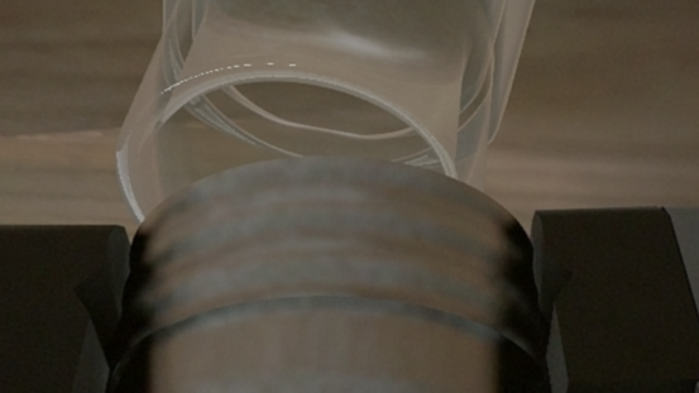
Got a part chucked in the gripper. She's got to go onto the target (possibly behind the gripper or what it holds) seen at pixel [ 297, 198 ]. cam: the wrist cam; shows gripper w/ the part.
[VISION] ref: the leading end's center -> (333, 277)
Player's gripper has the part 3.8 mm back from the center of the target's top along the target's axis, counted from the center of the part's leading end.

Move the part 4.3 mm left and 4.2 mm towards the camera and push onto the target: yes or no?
No. Tilt the part's back end 8° left and 7° towards the camera, pivoting on its leading end. Then make that move, and push it straight on.
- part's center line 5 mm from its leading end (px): (332, 333)
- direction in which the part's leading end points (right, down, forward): [-0.01, -0.77, 0.63]
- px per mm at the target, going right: 12.3
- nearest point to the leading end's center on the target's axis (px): (288, 233)
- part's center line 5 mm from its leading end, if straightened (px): (324, 327)
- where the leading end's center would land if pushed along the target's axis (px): (340, 242)
